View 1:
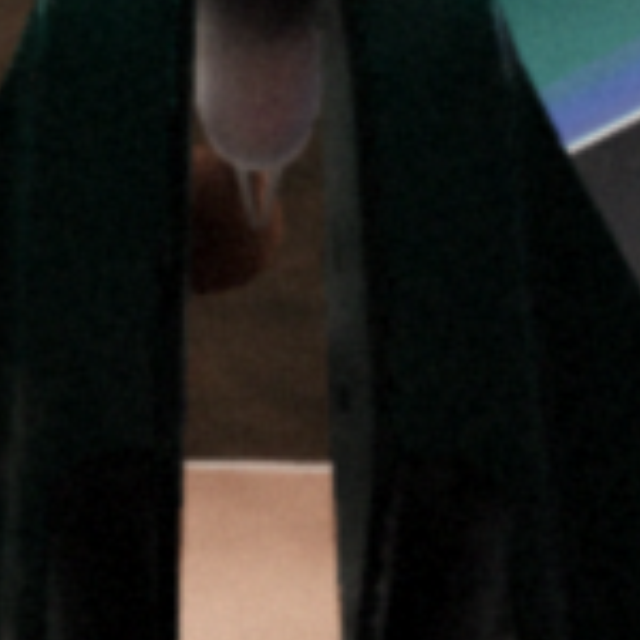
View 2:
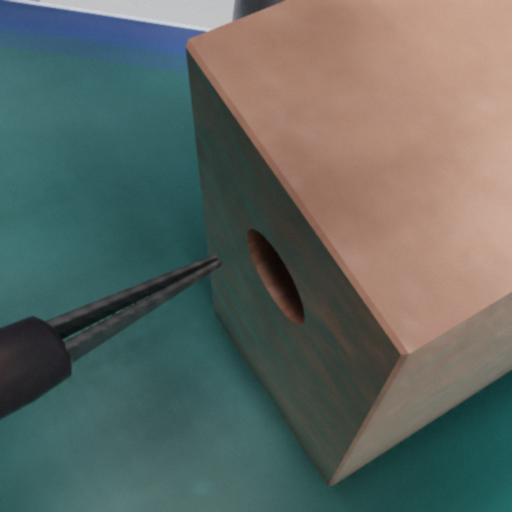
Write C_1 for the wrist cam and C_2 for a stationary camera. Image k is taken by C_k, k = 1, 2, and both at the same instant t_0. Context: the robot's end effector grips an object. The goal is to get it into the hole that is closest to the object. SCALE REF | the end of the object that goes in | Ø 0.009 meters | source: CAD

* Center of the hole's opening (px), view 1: [199, 219]
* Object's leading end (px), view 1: [257, 222]
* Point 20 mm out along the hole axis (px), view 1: [214, 100]
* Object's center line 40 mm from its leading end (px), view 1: [259, 30]
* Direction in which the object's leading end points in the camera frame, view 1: [0.06, 0.32, 0.95]
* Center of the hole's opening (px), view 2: [275, 278]
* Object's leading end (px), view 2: [218, 259]
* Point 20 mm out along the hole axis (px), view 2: [139, 350]
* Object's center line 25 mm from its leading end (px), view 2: [35, 355]
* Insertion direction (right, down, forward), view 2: [0.81, -0.50, 0.31]
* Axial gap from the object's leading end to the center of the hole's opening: 5.8 mm
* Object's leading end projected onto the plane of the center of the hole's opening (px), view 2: [257, 239]
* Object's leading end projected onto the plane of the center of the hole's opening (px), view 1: [252, 254]
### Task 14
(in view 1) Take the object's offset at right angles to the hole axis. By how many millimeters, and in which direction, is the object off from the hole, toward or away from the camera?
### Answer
2.6 mm toward the camera
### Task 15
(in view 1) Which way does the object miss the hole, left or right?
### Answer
right
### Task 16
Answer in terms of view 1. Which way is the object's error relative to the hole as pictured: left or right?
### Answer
Right
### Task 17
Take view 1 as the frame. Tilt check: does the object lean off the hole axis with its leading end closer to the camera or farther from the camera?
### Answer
Farther
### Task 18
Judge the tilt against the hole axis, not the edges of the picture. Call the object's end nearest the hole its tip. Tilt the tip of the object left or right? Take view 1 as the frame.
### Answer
Left
